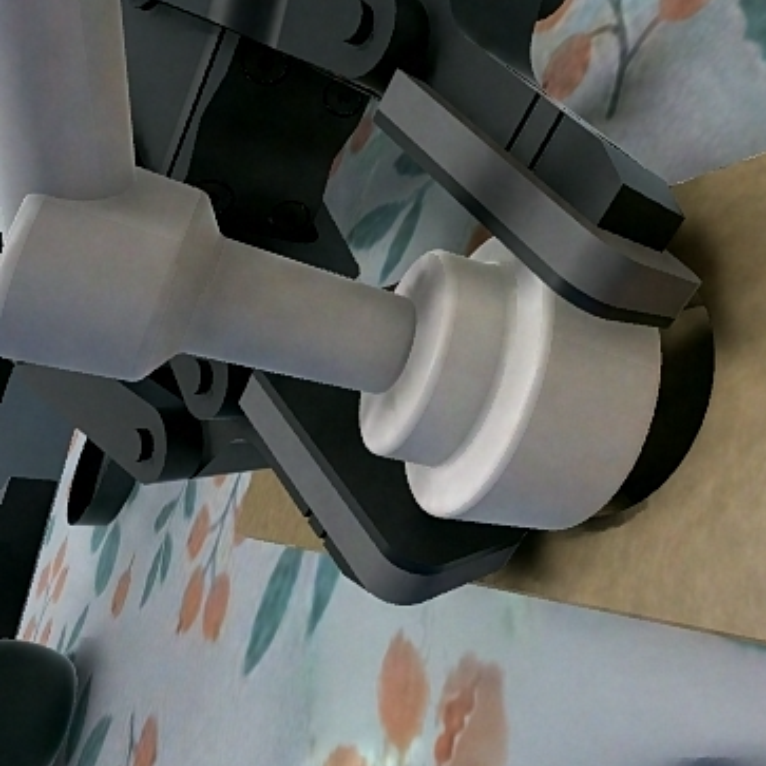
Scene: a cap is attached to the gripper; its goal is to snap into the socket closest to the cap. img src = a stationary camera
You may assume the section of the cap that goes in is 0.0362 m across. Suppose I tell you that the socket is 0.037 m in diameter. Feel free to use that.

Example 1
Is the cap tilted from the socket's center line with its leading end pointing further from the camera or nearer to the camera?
nearer
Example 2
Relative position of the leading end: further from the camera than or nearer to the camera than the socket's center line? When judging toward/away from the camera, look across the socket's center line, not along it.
further
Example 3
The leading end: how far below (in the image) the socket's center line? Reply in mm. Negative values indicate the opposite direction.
3.2
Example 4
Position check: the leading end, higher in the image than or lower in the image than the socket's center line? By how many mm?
lower, 3.2 mm
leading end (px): (576, 395)
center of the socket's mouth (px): (605, 381)
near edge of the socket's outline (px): (706, 412)
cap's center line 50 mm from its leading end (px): (81, 262)
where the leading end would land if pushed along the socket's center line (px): (591, 400)
